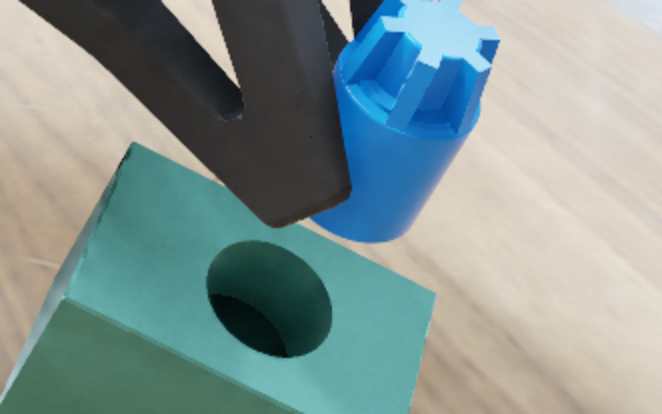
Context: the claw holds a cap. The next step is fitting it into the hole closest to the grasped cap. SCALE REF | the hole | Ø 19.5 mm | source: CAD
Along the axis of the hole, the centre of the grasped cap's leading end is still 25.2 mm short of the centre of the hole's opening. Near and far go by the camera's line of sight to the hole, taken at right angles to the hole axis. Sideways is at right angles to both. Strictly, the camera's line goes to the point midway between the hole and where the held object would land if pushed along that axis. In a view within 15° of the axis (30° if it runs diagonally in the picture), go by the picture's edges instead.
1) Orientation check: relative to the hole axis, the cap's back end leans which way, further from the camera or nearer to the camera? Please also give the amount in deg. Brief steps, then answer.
Leading end at (351, 192)
20 mm back along its center line: (411, 81)
If it were straight, that would be at (427, 95)
The difference has a component of 3.1 px further from the camera
At about 5.43 px/mm, that's 3.1 / 5.43 = 0.6 mm
Its back end leans asin(0.6 / 20) = 2° that way, so its leading end points nearer to the camera
So: 2 degrees further

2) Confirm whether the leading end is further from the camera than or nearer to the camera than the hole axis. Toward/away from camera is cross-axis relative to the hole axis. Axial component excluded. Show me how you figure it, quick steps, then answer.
Leading end at (351, 192), hole at (270, 297)
Gap along the axis ≈ 25.2 mm
Pushed straight in, it lands at (271, 293)
Its miss has a component of 4.0 px further from the camera
Scale that way ≈ 5.29 px/mm
Offset = 4.0 / 5.29 = 0.8 mm
So: further

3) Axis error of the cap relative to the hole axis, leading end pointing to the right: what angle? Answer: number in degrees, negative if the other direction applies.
7

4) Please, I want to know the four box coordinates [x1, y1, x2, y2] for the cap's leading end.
[285, 141, 416, 245]

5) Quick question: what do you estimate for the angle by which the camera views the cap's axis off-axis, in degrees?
48

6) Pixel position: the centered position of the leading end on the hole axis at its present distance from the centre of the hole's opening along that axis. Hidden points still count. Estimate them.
(350, 196)
